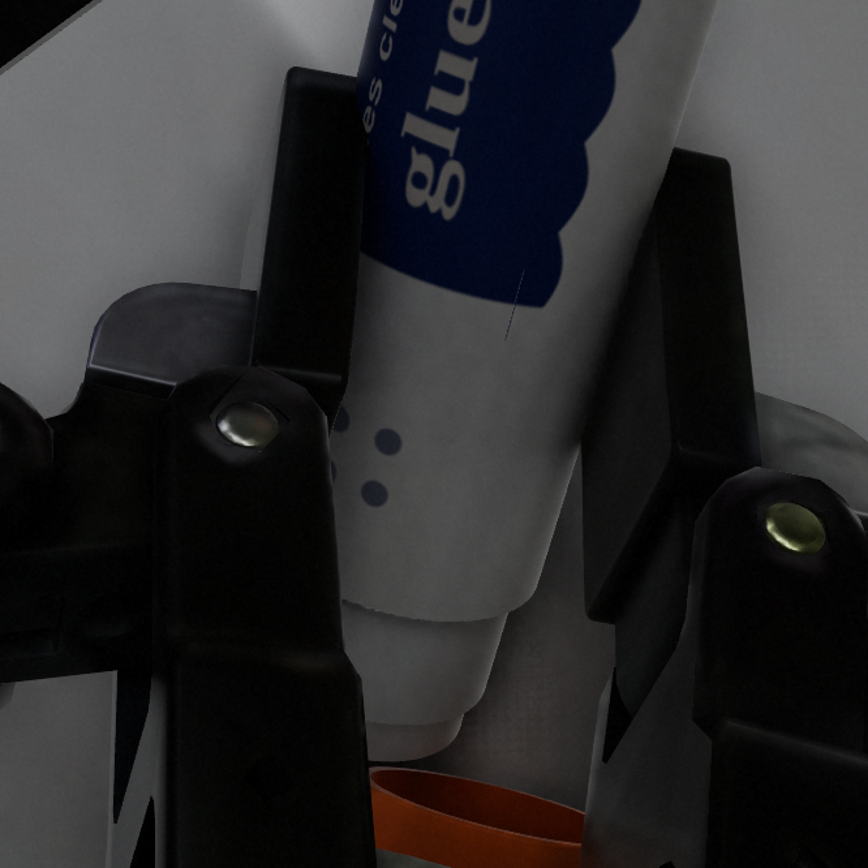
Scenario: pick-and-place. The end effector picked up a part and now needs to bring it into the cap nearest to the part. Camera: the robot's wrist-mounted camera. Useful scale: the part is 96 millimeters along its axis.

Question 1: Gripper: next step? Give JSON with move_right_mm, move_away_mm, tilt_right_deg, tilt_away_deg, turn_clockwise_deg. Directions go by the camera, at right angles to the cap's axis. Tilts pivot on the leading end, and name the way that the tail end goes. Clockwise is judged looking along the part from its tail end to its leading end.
{"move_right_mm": 15.4, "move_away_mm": -1.3, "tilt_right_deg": -3, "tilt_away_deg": 25, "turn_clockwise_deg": 0}

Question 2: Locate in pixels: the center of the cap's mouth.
(495, 805)

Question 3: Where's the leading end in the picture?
(355, 695)

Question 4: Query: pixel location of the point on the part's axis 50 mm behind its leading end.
(485, 216)

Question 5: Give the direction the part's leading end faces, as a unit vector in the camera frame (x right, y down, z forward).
[-0.21, 0.88, 0.43]

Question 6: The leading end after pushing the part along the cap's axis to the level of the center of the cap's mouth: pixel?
(339, 764)

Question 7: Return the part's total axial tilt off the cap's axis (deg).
25°

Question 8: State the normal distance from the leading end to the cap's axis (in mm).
15.5 mm
